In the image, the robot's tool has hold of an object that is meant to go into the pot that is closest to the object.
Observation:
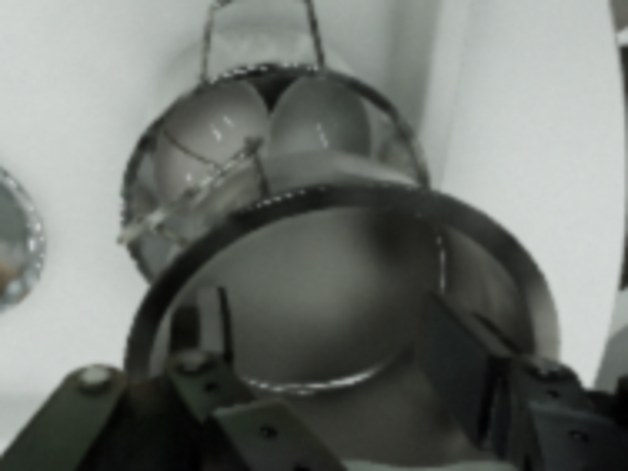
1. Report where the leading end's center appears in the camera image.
(308, 280)

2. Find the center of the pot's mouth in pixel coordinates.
(275, 215)

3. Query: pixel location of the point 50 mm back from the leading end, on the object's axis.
(346, 400)

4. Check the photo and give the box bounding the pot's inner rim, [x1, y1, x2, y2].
[131, 75, 419, 329]

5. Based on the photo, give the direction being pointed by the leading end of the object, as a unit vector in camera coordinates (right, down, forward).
[-0.02, -0.37, 0.93]

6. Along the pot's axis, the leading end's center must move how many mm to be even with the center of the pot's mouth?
14 mm

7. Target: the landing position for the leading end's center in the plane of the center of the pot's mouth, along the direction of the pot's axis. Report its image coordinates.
(301, 254)

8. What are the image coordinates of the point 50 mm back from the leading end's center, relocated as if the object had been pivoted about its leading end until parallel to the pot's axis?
(345, 412)

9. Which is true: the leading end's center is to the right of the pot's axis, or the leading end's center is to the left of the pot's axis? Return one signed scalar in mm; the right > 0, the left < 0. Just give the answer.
5

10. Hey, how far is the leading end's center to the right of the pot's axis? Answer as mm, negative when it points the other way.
5

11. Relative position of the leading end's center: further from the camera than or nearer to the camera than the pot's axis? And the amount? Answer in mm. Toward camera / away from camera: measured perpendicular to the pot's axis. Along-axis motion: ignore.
further, 16 mm

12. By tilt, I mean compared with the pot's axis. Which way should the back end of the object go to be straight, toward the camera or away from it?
Away from the camera, by 4°.

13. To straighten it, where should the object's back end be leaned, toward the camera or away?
It should be leaned away from the camera.
